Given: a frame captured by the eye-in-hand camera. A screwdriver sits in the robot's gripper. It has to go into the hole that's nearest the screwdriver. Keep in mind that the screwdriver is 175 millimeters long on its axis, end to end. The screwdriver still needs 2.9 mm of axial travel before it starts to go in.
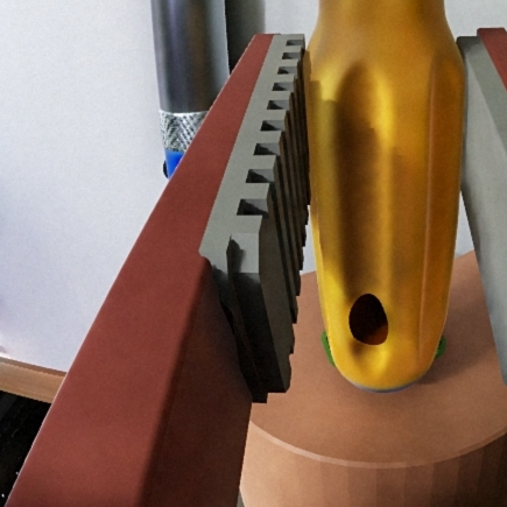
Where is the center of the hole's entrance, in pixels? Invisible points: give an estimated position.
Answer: (383, 340)
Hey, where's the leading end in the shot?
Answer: (383, 369)
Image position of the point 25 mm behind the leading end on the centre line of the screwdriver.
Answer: (383, 252)
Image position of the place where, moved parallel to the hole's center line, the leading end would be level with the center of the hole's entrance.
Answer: (383, 381)
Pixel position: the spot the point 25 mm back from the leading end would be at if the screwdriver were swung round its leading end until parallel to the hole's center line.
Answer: (382, 241)
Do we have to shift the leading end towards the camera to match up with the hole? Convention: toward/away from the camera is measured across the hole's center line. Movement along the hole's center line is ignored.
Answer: No
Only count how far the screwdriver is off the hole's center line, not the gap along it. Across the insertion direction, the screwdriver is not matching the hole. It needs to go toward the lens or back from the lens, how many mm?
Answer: Back from the lens, 12.2 mm.
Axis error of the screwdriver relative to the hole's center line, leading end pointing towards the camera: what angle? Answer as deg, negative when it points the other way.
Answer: -7
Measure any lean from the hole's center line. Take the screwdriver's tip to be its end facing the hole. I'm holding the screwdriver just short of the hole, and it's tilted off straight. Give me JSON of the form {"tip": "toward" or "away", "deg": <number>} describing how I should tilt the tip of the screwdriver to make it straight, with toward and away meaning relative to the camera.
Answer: {"tip": "toward", "deg": 7}
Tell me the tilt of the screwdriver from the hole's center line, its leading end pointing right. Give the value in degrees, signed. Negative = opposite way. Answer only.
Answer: 0
